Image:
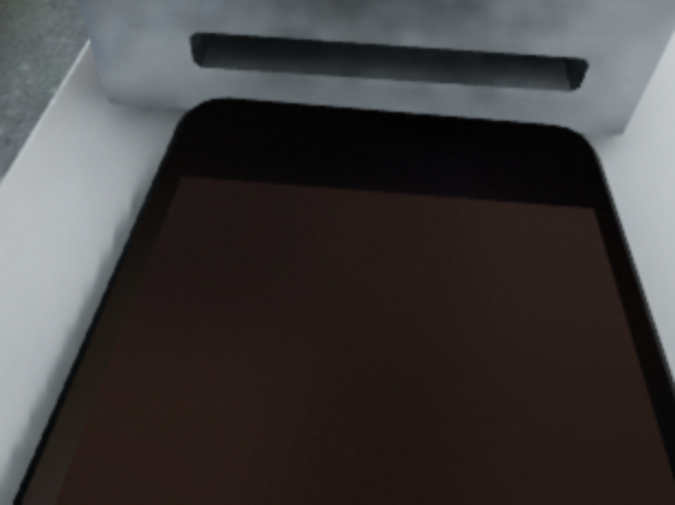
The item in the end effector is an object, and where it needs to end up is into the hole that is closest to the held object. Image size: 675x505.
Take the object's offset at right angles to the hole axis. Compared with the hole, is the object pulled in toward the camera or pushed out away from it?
Pushed out
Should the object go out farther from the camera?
No
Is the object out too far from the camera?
Yes
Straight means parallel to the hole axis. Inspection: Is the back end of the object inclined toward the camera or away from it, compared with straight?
The back end is inclined 9° toward the camera.
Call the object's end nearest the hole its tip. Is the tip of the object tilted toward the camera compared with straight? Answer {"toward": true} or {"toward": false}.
{"toward": false}
